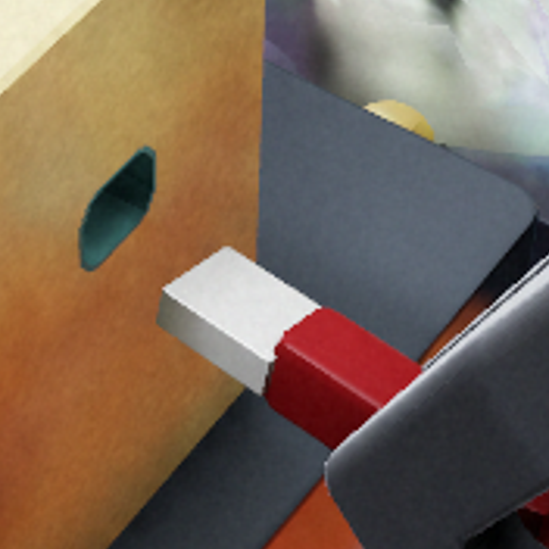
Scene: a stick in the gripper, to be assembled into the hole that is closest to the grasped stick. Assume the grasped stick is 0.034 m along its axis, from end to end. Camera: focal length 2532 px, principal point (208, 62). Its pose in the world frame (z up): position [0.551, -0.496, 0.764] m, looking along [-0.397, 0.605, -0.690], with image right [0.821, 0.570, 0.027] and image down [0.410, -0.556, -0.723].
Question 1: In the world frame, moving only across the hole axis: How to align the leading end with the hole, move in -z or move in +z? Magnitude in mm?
3.8 mm +z
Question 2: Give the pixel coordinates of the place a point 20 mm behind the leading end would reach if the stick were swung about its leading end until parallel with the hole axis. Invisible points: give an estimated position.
(416, 406)
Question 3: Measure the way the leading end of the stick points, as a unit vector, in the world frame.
[-1.00, 0.10, 0.01]
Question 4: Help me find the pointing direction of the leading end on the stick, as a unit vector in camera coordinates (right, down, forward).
[-0.76, -0.47, 0.45]
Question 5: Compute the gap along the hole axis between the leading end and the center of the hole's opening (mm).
6.9
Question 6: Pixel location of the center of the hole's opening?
(118, 208)
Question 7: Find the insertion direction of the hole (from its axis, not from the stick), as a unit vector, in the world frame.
[-1.00, 0.00, 0.00]
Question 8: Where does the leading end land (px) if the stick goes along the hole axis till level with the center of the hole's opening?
(117, 243)
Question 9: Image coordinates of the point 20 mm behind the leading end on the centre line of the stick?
(401, 424)
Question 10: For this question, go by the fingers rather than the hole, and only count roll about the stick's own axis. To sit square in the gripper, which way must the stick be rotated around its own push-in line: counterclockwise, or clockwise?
It must be rotated counterclockwise, by 11 degrees.
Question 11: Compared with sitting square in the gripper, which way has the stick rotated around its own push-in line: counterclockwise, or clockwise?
It has rotated clockwise, by 11 degrees.
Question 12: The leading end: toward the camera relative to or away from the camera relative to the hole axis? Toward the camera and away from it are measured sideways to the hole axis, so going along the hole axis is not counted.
away
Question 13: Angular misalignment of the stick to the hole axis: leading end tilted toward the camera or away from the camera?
away
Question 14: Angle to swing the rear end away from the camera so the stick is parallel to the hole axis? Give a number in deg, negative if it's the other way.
3
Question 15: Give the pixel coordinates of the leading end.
(190, 283)
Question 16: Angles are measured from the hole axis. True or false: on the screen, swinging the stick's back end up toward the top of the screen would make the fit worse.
False
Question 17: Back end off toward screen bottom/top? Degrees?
Toward screen bottom, 5°
